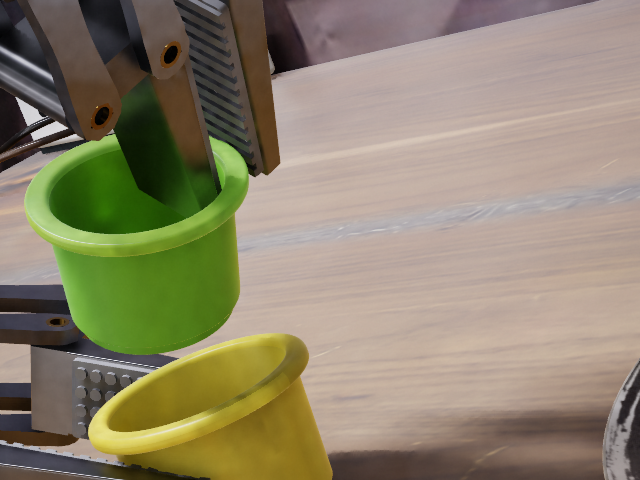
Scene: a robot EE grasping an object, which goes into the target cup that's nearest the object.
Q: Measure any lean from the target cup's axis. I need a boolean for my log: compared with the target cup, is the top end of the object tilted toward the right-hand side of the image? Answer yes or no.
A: yes

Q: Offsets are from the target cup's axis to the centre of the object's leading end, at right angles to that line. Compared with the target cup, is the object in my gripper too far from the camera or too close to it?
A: It's too far from the camera.

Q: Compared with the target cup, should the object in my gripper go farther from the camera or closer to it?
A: It should go closer to the camera.

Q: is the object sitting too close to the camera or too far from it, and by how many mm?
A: too far from the camera, 1 mm

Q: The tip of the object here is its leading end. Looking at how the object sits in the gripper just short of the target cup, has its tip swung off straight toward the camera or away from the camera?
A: Its tip has swung 21° away from the camera.

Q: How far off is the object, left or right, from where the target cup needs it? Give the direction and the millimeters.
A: 1 mm left

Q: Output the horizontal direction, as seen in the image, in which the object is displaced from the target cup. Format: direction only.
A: left

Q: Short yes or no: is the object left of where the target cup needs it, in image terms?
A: Yes
